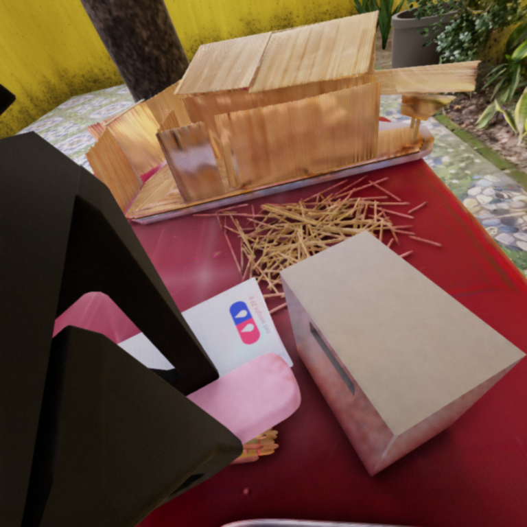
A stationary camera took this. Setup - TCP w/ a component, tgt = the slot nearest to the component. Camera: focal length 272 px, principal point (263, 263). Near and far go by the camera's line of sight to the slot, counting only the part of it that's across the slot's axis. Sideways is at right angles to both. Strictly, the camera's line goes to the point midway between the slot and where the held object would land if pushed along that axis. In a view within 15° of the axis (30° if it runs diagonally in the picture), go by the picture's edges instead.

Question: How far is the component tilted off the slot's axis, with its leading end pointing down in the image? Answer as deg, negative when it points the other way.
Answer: -1.2
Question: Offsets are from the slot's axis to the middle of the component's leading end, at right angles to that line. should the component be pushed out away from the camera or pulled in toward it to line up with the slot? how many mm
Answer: pulled in toward the camera, 14 mm
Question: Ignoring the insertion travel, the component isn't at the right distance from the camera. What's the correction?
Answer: Bring it closer to the camera.
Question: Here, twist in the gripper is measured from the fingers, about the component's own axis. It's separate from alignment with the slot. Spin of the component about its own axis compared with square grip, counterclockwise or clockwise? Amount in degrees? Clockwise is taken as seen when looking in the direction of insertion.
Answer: counterclockwise, 14.1°
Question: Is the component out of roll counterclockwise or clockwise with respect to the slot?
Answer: counterclockwise
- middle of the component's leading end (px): (292, 372)
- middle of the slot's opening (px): (329, 355)
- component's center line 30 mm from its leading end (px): (216, 415)
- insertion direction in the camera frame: [0.90, -0.42, 0.16]
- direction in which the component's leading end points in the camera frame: [0.89, -0.44, 0.14]
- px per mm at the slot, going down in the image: 3.4
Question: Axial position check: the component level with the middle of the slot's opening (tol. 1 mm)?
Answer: no
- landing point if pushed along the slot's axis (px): (320, 356)
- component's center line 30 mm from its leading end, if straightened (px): (215, 413)
